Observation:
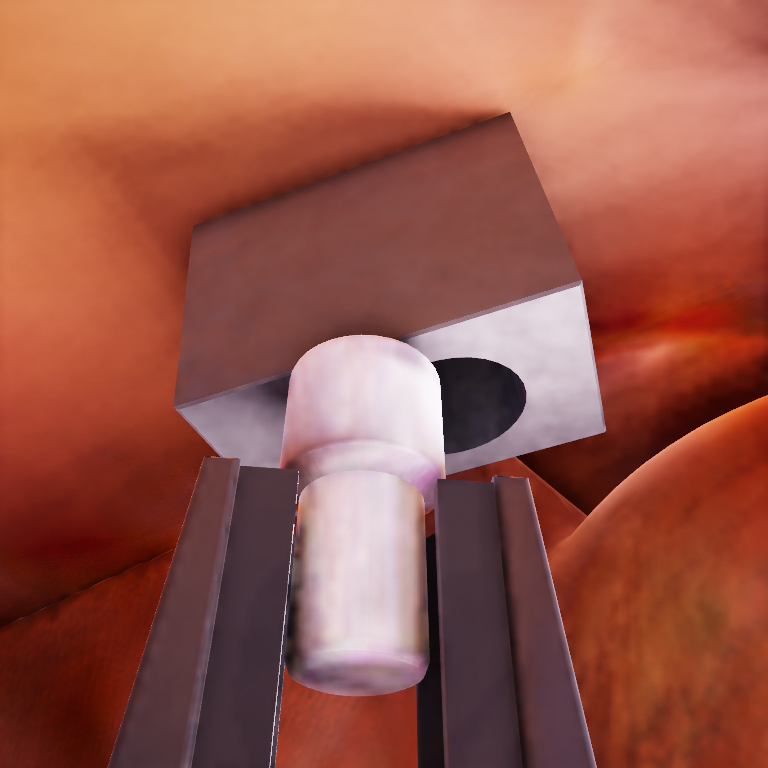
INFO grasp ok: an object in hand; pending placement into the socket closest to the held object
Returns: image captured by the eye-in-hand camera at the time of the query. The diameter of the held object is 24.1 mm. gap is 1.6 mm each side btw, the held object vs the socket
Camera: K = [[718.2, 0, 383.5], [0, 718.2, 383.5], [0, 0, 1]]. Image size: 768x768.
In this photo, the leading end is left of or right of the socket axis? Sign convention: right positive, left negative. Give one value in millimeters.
-13.4
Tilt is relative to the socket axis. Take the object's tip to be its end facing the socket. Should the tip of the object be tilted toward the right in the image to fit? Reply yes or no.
no
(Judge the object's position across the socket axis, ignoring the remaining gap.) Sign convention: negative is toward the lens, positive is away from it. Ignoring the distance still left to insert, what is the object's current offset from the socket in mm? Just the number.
-13.0
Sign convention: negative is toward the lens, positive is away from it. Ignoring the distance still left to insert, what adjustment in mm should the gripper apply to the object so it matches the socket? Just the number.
13.0
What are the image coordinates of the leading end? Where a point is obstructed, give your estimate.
[365, 383]
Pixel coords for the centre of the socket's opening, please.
[450, 409]
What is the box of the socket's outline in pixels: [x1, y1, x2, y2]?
[373, 357, 526, 454]
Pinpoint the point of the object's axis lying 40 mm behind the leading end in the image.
[358, 627]
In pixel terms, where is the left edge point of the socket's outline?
[373, 422]
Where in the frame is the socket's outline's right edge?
[526, 397]
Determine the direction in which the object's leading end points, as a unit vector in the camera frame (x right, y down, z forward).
[0.01, -0.77, 0.64]
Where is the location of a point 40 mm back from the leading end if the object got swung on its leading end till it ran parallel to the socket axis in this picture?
[393, 624]
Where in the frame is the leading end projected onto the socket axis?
[451, 418]
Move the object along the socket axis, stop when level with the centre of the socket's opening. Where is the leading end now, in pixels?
[364, 375]
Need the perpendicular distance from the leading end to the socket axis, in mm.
18.7 mm
